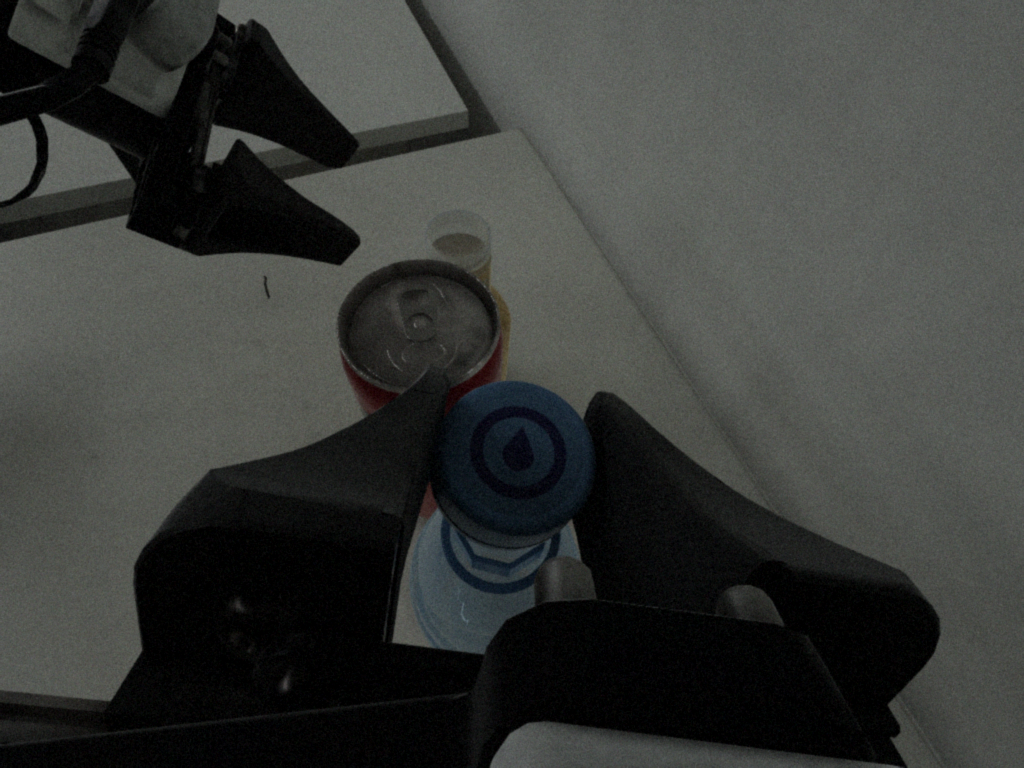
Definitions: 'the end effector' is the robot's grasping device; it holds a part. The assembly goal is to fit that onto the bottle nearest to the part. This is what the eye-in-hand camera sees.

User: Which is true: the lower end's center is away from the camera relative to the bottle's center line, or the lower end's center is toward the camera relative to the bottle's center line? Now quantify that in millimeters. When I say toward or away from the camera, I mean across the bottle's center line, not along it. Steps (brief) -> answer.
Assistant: Lower end at (506, 473), bottle at (502, 518)
Gap along the axis ≈ 31.7 mm
Pushed straight on, it lands at (501, 517)
Its miss has a component of 1.0 px away from the camera
Scale that way ≈ 3.86 px/mm
Offset = 1.0 / 3.86 = 0.3 mm
So: 0.3 mm away

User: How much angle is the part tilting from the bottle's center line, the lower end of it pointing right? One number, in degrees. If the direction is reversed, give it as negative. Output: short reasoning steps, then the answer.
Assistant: Lower end at (506, 473)
10 mm back along its center line: (515, 456)
If it were straight, that would be at (508, 454)
The difference has a component of 7.3 px right
At about 5.26 px/mm, that's 7.3 / 5.26 = 1.4 mm
Its back end leans asin(1.4 / 10) = 8° that way, so its lower end points left
So: -8
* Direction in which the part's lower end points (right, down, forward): [-0.18, 0.45, 0.87]
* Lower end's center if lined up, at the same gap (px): (507, 474)
